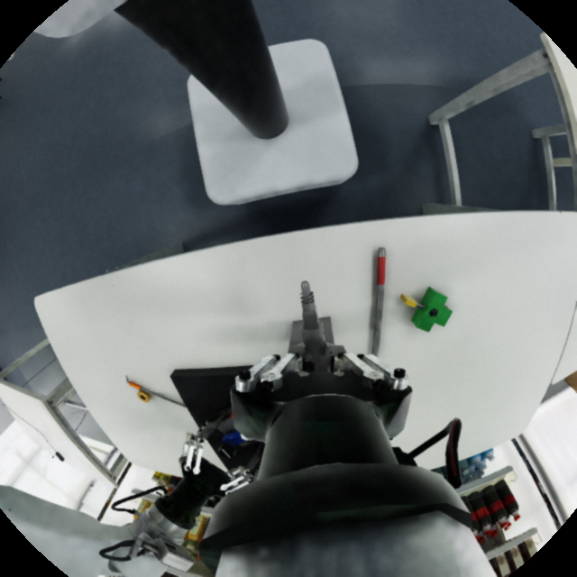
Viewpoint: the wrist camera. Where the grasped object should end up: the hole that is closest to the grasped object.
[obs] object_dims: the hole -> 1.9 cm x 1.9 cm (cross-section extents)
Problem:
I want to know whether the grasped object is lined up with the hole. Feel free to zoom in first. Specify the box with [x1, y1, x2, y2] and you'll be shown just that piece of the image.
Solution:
[270, 280, 380, 390]
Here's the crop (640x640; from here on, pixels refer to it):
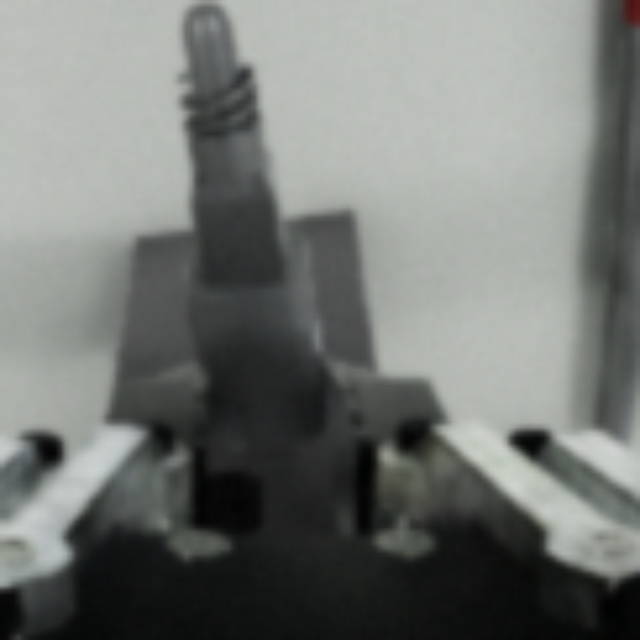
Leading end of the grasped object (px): (270, 411)
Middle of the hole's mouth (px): (202, 508)
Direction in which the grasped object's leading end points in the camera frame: [0.18, 0.91, 0.38]
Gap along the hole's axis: 12 mm
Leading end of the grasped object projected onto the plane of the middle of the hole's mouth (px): (279, 474)
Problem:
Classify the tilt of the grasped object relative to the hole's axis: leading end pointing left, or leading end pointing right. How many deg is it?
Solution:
0.7° right
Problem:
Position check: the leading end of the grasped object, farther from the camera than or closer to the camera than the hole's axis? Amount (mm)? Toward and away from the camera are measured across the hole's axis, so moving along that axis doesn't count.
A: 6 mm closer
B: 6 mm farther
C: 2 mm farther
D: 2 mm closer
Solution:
B
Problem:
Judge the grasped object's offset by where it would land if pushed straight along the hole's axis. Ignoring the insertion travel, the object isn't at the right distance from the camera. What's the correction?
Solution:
Bring it closer to the camera.
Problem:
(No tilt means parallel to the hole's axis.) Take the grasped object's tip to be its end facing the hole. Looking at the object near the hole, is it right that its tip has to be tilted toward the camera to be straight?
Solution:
Yes
